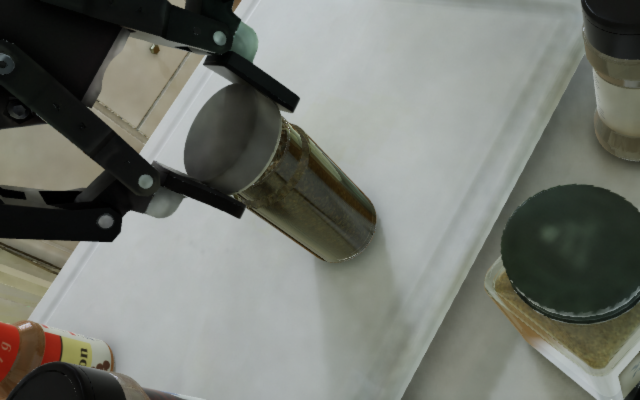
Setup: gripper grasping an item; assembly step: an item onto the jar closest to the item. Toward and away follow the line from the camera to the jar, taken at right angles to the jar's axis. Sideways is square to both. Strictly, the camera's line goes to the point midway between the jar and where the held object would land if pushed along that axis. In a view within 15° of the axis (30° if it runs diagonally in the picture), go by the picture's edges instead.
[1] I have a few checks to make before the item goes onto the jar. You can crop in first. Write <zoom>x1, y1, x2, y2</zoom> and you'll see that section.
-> <zoom>140, 40, 310, 210</zoom>
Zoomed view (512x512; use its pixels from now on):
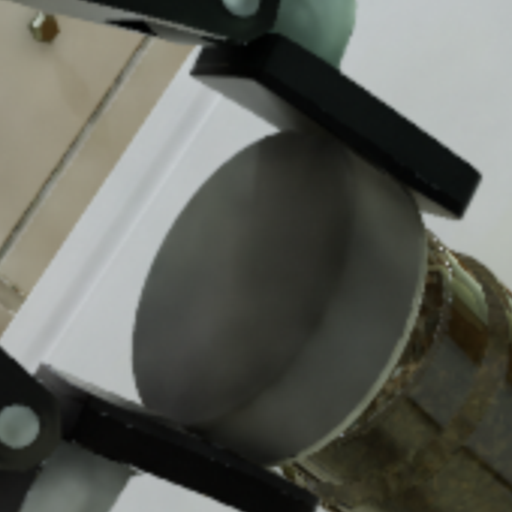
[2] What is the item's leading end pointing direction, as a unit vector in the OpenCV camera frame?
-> [0.62, 0.34, 0.70]
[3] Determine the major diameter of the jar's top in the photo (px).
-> 275 px
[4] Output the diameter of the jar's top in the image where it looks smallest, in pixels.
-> 180 px
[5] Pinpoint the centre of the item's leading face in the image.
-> (309, 317)
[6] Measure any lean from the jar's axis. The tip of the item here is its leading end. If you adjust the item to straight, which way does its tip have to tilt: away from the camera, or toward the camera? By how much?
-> Away from the camera, 5 degrees
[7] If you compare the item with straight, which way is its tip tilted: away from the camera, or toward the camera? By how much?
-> Toward the camera, 5 degrees
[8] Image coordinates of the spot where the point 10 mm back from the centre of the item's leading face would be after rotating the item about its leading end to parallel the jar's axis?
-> (264, 279)
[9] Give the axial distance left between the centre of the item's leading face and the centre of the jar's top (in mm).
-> 5.6 mm
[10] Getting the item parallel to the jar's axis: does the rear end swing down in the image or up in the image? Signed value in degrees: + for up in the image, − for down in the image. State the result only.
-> 9
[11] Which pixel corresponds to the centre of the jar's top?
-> (336, 331)
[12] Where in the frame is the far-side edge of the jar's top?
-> (270, 275)
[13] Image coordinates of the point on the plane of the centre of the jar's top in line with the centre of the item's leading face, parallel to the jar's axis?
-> (333, 337)
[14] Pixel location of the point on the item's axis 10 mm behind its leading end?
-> (255, 286)
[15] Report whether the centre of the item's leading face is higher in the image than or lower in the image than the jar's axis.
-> lower
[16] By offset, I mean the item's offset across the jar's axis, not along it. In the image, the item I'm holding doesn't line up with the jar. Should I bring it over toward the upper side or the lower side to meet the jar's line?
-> upper
